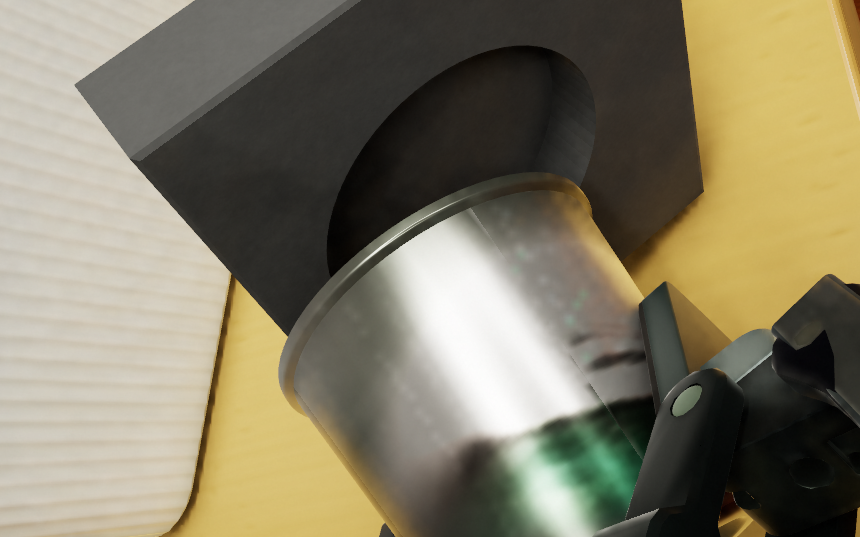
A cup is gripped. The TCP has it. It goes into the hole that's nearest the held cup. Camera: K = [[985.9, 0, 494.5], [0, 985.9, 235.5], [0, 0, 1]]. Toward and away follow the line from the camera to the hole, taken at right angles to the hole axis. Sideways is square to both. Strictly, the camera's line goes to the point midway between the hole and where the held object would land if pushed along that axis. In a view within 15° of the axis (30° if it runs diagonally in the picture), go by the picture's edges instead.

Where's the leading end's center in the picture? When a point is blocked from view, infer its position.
(441, 301)
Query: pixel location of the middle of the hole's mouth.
(471, 194)
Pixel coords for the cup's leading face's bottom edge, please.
(303, 409)
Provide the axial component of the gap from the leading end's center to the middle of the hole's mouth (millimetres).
18.6 mm
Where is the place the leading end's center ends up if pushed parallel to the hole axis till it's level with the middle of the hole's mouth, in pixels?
(389, 246)
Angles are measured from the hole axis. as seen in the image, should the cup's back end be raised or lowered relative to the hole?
it should be raised.
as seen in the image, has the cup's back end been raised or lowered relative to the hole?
it's been lowered.
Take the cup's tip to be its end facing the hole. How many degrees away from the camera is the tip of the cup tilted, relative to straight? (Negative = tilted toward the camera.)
-7.7°
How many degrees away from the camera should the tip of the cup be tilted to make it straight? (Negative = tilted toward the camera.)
7.7°
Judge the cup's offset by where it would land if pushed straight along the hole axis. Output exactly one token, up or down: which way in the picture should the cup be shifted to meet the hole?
up
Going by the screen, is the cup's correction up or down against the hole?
The correction is up on the screen.
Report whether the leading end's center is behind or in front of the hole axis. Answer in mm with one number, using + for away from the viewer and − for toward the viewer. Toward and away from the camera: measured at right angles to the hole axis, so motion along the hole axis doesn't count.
-7.4
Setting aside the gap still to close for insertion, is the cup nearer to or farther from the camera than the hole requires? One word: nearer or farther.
nearer
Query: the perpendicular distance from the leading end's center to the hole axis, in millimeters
20.7 mm
